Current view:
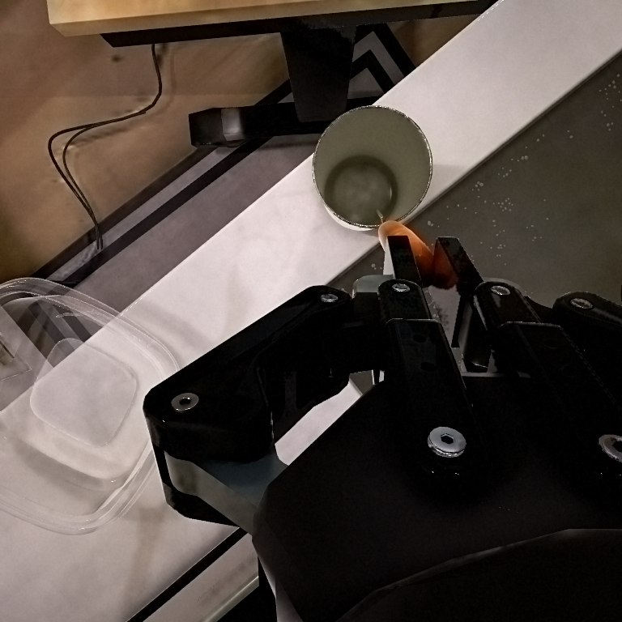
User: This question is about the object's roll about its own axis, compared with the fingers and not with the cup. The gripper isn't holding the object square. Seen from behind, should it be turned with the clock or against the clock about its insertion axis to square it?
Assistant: It should be turned with the clock.
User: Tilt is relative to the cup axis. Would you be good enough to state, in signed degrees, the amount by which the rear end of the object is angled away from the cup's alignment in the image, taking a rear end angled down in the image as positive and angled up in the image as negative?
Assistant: +14°
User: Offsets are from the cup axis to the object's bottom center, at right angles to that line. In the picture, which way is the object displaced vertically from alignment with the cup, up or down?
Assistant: Down
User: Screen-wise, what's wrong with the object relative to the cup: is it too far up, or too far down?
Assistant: It's too far down on the screen.
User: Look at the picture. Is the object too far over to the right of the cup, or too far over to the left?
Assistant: right
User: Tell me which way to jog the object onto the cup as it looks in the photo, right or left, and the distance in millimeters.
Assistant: Left, 6 millimeters
